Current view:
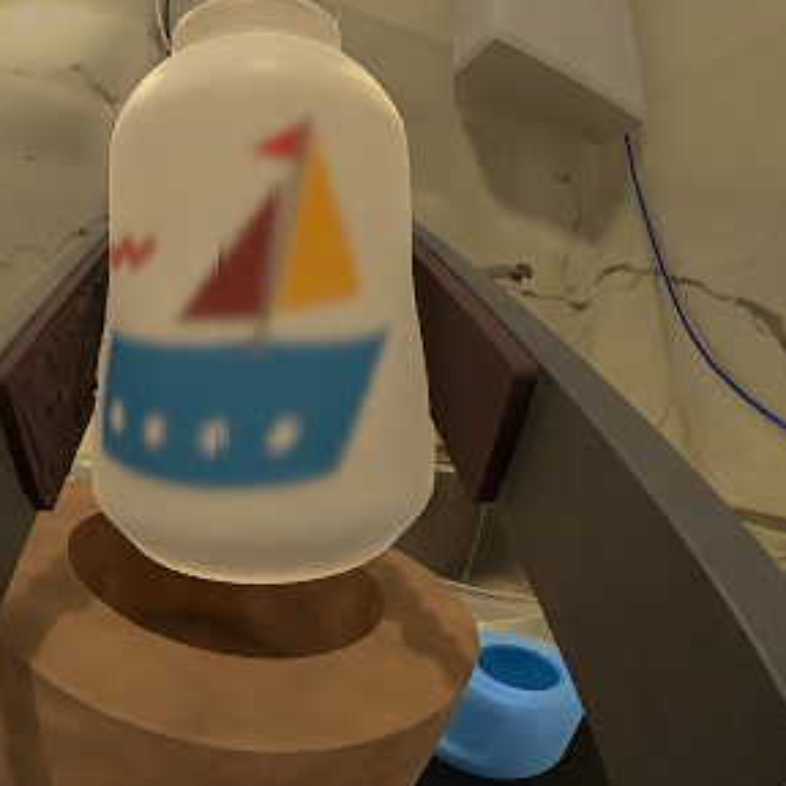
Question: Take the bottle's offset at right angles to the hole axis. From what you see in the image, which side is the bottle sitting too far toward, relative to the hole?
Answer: The right
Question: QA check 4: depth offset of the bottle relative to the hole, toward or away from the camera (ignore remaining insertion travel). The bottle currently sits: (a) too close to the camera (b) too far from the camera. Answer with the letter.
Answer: a
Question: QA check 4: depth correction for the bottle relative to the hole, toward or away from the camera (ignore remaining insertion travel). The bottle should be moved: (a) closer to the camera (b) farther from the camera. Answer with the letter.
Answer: b
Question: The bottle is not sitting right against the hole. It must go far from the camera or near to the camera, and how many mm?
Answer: Far from the camera, by 5.6 mm.
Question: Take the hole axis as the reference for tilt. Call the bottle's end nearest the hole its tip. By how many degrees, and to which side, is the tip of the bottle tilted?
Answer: 14° to the right
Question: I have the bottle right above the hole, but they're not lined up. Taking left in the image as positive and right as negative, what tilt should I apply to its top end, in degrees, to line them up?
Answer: -14°
